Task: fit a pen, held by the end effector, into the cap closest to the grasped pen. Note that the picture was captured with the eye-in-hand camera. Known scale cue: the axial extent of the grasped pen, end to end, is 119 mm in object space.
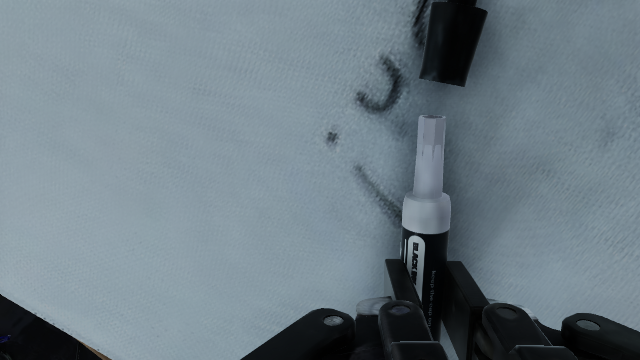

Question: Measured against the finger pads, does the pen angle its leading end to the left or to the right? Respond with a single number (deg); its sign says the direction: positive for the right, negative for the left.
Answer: 0
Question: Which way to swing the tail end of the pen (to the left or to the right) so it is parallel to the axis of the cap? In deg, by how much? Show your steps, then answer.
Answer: Leading end at (432, 116)
50 mm back along its center line: (423, 254)
If it were straight, that would be at (398, 254)
The difference has a component of 24.7 px to the right
At about 2.85 px/mm, that's 24.7 / 2.85 = 8.7 mm
Its tail end leans asin(8.7 / 50) = 10° that way, so its leading end points to the left
Answer: left, 10°
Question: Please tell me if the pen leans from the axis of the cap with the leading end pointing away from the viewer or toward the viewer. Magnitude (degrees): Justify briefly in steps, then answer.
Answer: If it were straight, the pen would be seen about 94° from end-on
It's seen about 98° from end-on
Its tail end leans 98 - 94 = 4° away from the viewer, so its leading end points toward the viewer
Answer: toward, 4°
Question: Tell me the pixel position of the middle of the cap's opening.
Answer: (441, 82)
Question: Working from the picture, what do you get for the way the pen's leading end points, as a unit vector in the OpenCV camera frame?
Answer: [-0.01, -0.96, -0.28]
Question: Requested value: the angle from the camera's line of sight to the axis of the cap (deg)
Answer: 90°
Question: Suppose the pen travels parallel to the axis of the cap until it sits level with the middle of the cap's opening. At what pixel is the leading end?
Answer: (441, 82)
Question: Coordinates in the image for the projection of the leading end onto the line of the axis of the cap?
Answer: (433, 116)
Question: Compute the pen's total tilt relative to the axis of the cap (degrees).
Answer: 11°
